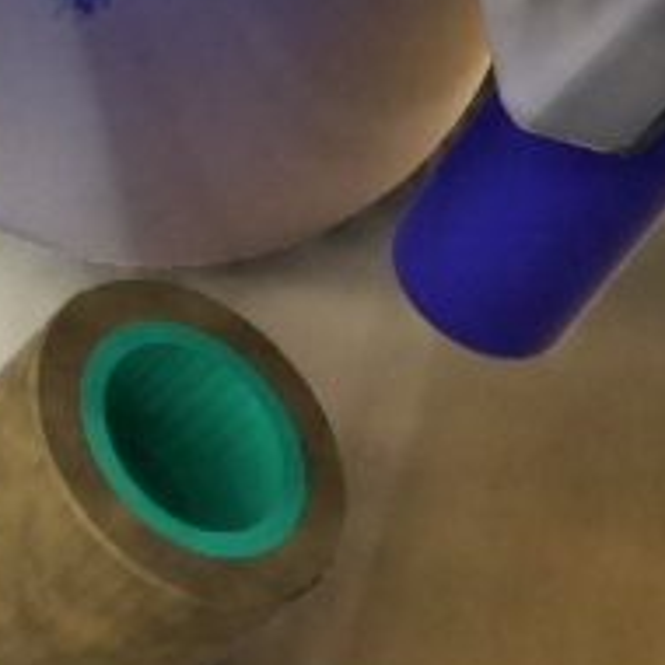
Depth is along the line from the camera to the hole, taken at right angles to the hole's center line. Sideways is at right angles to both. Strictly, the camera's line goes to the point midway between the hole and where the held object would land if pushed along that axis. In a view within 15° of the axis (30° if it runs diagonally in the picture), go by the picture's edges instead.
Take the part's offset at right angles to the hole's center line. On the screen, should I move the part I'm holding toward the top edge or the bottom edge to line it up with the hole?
top
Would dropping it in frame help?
No
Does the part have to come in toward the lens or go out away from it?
in
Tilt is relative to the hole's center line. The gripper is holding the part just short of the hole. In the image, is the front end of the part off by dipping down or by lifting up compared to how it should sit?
down
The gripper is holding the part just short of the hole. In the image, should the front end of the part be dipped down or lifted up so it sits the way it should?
up
